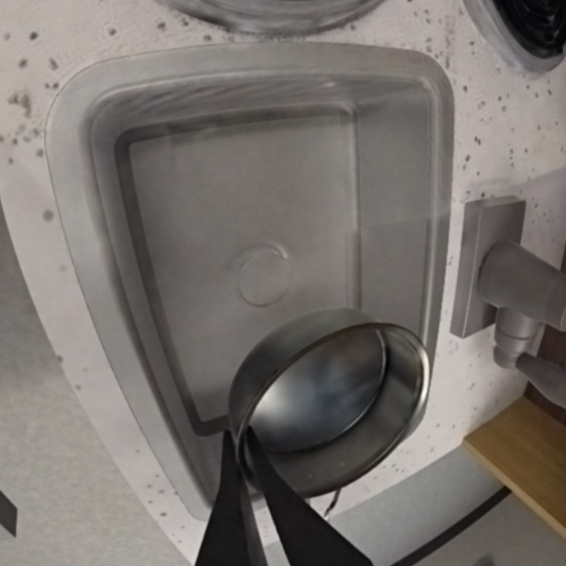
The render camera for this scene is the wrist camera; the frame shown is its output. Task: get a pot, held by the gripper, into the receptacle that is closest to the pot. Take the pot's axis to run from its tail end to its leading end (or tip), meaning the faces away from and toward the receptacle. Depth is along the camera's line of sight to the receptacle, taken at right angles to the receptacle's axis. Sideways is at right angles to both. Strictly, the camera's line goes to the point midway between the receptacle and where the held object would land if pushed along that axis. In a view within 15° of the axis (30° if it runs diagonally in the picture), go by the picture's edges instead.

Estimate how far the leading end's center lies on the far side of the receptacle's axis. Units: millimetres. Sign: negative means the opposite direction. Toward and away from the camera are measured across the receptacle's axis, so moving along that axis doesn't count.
13
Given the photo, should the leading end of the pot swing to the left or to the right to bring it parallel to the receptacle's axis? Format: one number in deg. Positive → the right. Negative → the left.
1.4
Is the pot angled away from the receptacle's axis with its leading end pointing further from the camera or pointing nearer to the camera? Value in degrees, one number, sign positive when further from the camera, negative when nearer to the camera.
0.9
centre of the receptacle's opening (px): (309, 334)
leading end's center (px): (313, 387)
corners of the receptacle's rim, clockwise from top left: (75, 99), (439, 77), (412, 428), (214, 516)
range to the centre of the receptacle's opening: 18.5 cm
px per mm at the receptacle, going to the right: 2.0
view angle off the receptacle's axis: 40.9°
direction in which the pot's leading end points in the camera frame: [-0.47, -0.37, 0.80]
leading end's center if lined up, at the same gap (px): (326, 352)
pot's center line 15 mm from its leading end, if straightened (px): (328, 406)
